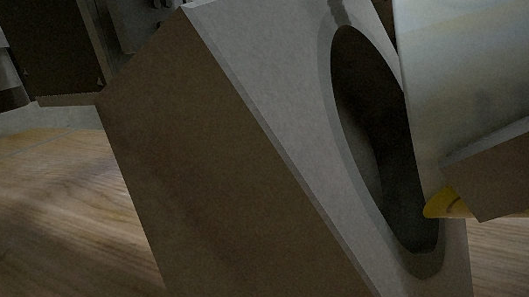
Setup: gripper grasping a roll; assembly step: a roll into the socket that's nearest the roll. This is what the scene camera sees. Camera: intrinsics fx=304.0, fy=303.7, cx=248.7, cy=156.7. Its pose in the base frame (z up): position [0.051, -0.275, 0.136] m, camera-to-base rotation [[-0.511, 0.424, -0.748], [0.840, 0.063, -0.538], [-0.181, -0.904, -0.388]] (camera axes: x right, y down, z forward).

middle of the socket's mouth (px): [393, 134]
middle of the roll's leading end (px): [410, 98]
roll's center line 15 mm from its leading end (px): [476, 85]
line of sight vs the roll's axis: 88 degrees
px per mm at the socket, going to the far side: 1.0
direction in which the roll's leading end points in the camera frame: [-0.85, 0.12, 0.52]
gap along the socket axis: 7.2 mm
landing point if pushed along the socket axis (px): [384, 108]
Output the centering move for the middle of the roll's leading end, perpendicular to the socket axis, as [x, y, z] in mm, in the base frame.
[3.6, 2.7, -6.6]
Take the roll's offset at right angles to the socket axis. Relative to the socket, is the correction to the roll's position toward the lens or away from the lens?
Toward the lens
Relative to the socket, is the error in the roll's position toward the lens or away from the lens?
Away from the lens
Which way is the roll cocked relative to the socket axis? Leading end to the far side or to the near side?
near side
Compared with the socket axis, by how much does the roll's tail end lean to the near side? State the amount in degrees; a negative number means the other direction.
-9
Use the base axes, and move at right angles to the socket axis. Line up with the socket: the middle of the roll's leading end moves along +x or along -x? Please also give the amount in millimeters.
3.6 mm +x
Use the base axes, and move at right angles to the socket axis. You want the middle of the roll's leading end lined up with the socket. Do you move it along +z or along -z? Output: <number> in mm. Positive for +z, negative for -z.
-6.6
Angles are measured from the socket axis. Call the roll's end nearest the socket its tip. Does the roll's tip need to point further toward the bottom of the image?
Yes
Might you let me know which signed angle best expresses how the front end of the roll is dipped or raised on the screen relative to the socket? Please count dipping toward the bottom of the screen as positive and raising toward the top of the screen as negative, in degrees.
-12°
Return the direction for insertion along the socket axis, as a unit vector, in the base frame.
[0.00, -0.92, -0.38]
